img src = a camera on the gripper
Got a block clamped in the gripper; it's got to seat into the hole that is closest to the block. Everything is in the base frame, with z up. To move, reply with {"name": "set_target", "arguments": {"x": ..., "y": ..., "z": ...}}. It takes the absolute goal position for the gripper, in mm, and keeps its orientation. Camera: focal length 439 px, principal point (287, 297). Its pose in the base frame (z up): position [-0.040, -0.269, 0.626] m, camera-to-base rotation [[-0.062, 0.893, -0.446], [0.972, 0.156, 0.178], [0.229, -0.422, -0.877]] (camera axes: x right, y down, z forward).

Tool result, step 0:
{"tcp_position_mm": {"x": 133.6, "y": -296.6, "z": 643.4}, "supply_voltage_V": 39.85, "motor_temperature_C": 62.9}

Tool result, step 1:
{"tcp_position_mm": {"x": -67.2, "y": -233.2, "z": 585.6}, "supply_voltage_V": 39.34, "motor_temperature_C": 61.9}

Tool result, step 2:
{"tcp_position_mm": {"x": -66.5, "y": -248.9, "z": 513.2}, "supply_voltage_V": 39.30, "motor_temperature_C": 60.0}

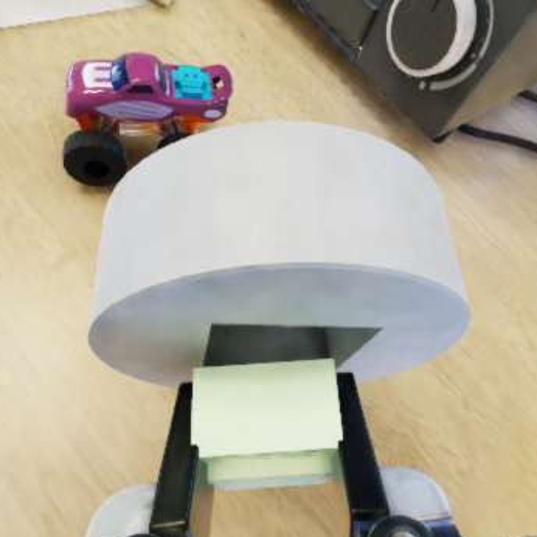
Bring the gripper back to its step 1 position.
{"name": "set_target", "arguments": {"x": -67.2, "y": -233.2, "z": 585.6}}

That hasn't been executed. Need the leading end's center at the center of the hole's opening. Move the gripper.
{"name": "set_target", "arguments": {"x": -71.6, "y": -247.5, "z": 522.4}}
